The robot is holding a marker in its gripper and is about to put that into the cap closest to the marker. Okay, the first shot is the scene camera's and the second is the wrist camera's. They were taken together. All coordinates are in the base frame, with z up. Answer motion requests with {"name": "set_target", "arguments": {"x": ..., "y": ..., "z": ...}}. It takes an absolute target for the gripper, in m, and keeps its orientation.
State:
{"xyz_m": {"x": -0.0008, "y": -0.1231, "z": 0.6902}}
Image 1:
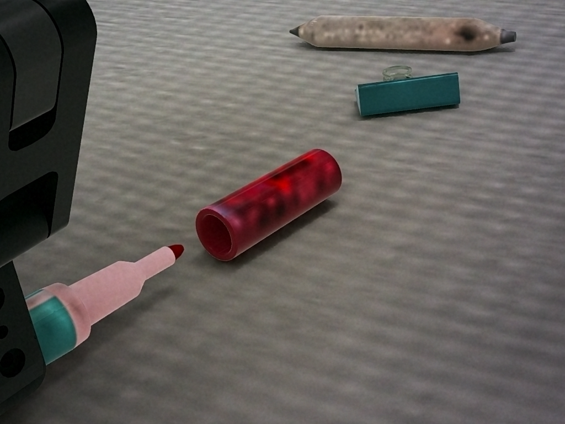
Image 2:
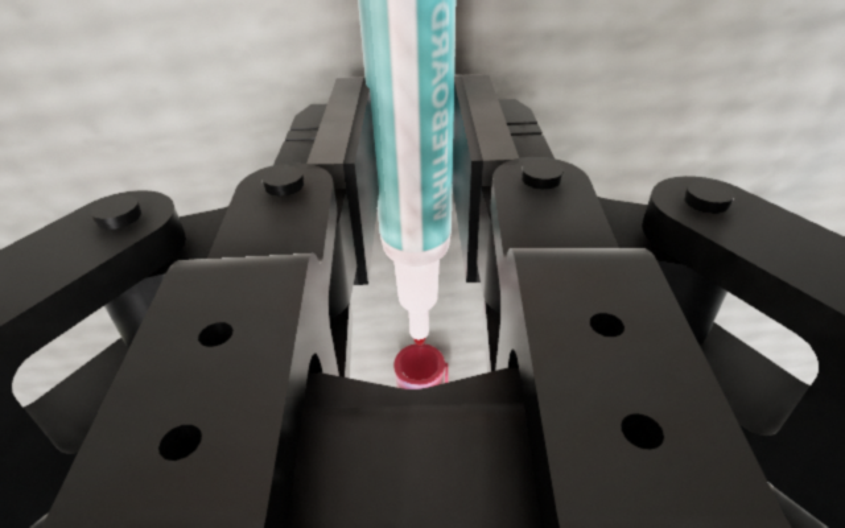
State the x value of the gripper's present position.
-0.0008 m
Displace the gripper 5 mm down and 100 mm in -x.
{"name": "set_target", "arguments": {"x": -0.1008, "y": -0.1231, "z": 0.6852}}
